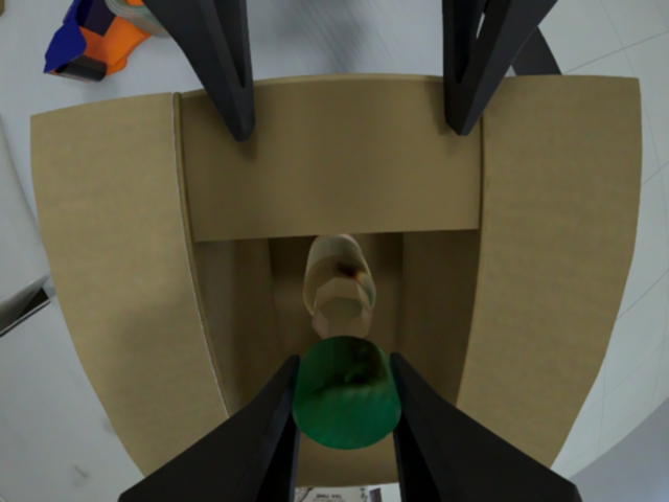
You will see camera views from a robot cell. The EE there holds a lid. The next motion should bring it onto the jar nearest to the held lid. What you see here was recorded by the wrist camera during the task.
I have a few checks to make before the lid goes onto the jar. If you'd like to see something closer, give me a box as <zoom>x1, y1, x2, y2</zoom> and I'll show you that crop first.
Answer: <zoom>270, 270, 470, 470</zoom>
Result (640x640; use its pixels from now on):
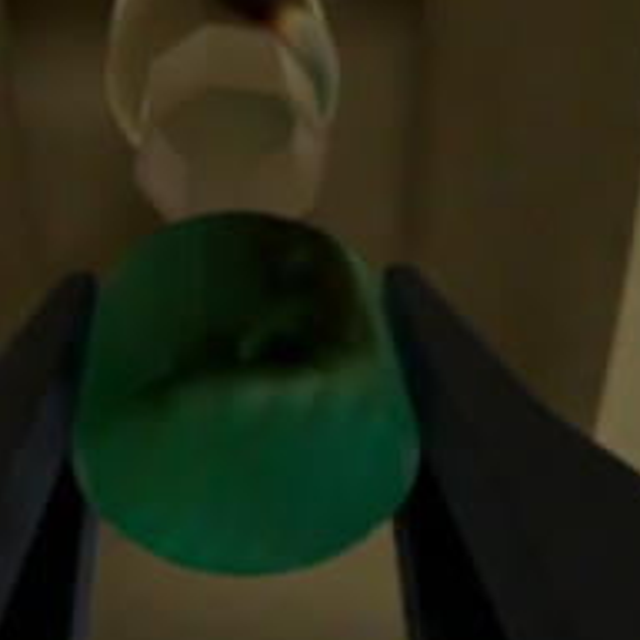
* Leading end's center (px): (239, 335)
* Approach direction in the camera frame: [-0.01, -0.28, 0.96]
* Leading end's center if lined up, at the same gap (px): (241, 311)

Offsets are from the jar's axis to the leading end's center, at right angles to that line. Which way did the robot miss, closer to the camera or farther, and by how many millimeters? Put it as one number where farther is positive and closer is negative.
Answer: +3.2 mm

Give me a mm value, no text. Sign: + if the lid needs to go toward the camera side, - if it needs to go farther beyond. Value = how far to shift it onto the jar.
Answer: 3.2
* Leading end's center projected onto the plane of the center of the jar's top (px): (230, 184)
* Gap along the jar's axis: 33.0 mm
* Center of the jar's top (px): (231, 163)
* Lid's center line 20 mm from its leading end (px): (241, 457)

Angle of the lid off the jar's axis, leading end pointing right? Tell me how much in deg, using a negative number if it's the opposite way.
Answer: 1

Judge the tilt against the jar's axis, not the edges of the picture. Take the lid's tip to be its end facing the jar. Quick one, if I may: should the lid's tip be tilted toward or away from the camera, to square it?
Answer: Toward

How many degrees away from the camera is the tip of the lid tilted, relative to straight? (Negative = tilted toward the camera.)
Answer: 3°
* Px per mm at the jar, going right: 7.4
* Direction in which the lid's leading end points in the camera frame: [0.02, -0.23, 0.97]
